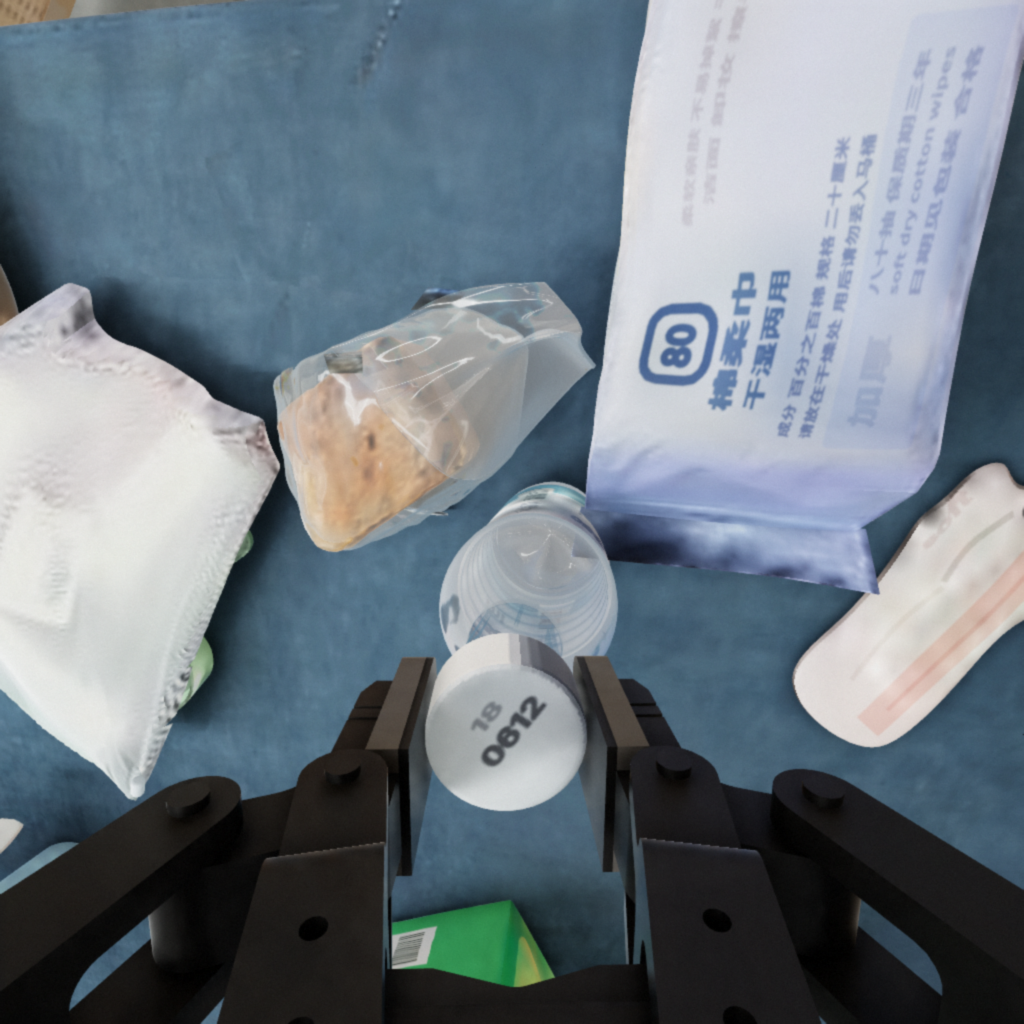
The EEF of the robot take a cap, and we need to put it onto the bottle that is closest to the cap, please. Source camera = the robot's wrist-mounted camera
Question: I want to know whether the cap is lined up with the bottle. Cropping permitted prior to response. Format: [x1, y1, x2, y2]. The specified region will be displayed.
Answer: [410, 570, 650, 810]
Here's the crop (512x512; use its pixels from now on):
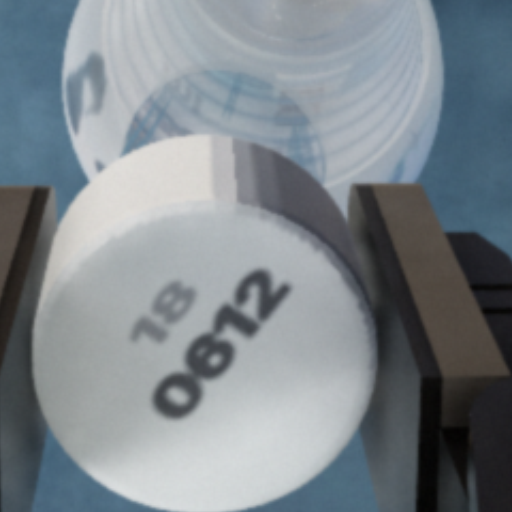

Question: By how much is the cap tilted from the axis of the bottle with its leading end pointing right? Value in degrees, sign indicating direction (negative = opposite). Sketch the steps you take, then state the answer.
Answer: Leading end at (203, 274)
10 mm back along its center line: (204, 329)
If it were straight, that would be at (187, 328)
The difference has a component of 16.8 px right
At about 10.99 px/mm, that's 16.8 / 10.99 = 1.5 mm
Its rear end leans asin(1.5 / 10) = 9° that way, so its leading end points left
So: -9

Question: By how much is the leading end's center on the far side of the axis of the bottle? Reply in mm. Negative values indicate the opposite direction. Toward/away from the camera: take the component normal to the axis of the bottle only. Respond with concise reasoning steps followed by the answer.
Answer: Leading end at (203, 274), bottle at (208, 212)
Gap along the axis ≈ 21.4 mm
Pushed straight on, it lands at (231, 182)
Its miss has a component of 35.6 px closer to the camera
Scale that way ≈ 7.91 px/mm
Offset = 35.6 / 7.91 = 4.5 mm
So: -4.5

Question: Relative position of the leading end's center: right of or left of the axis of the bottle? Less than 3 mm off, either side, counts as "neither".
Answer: neither
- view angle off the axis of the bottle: 27 degrees
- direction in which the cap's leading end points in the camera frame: [-0.02, -0.19, 0.98]
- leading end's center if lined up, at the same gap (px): (177, 308)
